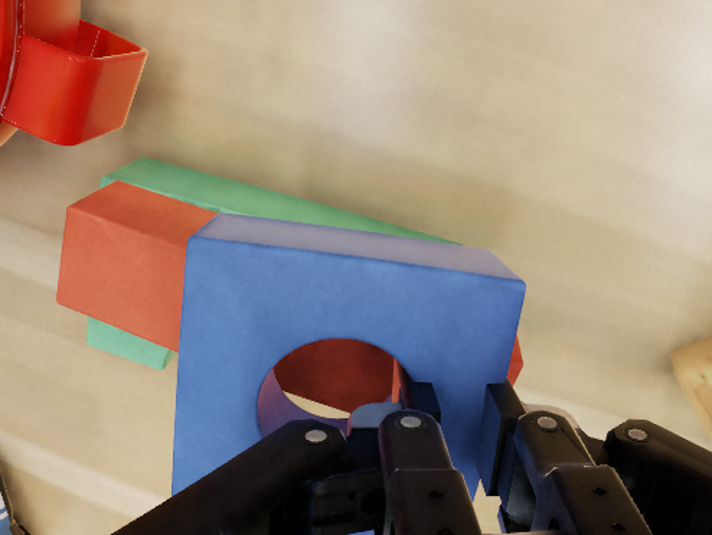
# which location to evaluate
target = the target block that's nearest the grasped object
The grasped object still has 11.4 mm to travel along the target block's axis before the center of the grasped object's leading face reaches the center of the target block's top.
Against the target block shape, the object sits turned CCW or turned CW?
CCW
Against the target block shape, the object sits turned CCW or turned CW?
CCW
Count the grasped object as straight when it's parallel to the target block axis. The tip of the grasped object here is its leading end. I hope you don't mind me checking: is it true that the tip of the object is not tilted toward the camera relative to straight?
Yes
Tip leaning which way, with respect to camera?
Away from the camera.
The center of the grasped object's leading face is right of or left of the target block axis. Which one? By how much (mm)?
20.1 mm right
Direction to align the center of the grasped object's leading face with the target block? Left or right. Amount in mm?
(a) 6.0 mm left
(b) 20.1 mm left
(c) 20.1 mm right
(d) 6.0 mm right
b
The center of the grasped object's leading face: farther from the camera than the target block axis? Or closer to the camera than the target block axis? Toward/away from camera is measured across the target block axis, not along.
Closer
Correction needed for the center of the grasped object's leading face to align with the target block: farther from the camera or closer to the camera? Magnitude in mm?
8.3 mm farther
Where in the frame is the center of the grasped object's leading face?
(337, 358)
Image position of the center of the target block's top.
(272, 336)
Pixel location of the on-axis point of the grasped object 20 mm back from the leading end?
(337, 387)
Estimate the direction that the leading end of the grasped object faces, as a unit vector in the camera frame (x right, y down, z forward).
[0.06, -0.24, 0.97]
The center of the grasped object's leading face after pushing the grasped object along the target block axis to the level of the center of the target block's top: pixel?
(343, 340)
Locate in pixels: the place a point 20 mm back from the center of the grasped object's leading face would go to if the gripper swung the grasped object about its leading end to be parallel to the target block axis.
(325, 396)
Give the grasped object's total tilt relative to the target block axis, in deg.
12
